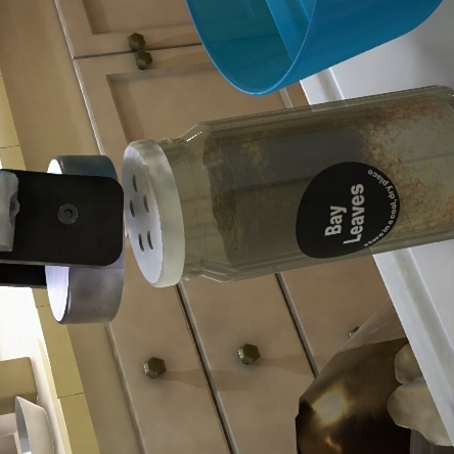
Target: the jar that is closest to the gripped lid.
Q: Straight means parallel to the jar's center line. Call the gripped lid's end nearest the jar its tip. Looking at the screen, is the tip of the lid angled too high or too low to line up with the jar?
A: Too low

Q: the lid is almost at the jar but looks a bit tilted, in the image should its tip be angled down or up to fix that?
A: its tip should be angled up.

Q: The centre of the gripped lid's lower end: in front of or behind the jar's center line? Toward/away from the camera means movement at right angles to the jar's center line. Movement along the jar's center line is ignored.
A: behind
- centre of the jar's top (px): (141, 215)
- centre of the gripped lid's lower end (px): (107, 239)
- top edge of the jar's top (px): (127, 141)
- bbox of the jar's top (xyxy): [120, 142, 164, 288]
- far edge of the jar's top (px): (124, 219)
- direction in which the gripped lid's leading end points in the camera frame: [0.97, -0.03, 0.22]
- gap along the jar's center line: 8 mm
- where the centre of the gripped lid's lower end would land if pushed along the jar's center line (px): (135, 234)
